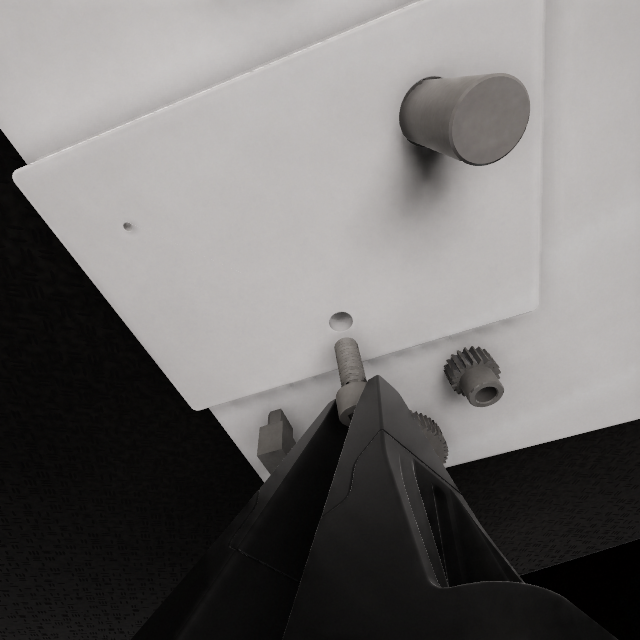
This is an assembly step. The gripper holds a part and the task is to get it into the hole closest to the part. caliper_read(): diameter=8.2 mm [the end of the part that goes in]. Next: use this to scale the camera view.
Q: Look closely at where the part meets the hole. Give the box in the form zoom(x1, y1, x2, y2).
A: zoom(270, 290, 400, 420)
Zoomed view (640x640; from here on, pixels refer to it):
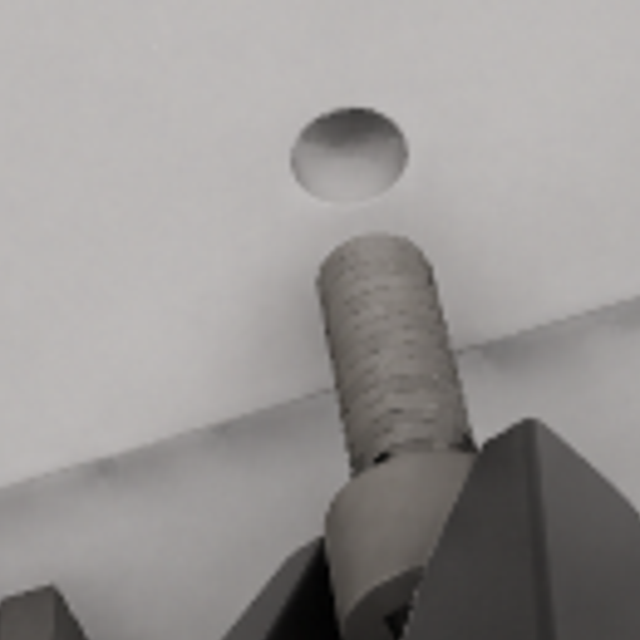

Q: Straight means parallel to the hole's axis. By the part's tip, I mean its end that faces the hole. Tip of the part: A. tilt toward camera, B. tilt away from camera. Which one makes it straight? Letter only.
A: B

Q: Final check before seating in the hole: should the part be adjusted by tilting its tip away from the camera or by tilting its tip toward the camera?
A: It should be adjusted by tilting its tip 10.0° away from the camera.

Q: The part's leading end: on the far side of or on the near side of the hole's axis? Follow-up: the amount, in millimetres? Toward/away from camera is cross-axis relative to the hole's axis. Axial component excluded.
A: 0.0 mm

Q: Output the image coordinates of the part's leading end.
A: [373, 273]

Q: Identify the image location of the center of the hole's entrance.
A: [349, 158]

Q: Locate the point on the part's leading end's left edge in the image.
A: [316, 285]

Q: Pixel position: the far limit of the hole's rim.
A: [359, 204]

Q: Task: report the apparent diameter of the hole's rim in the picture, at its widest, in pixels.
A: 115 px

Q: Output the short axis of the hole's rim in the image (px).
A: 94 px

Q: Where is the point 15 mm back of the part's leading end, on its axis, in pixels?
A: [409, 442]

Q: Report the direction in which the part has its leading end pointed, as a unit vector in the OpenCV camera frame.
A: [-0.10, -0.67, 0.73]

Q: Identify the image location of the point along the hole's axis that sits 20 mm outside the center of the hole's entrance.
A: [383, 318]

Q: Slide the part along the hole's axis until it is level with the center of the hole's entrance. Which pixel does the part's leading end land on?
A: [349, 158]
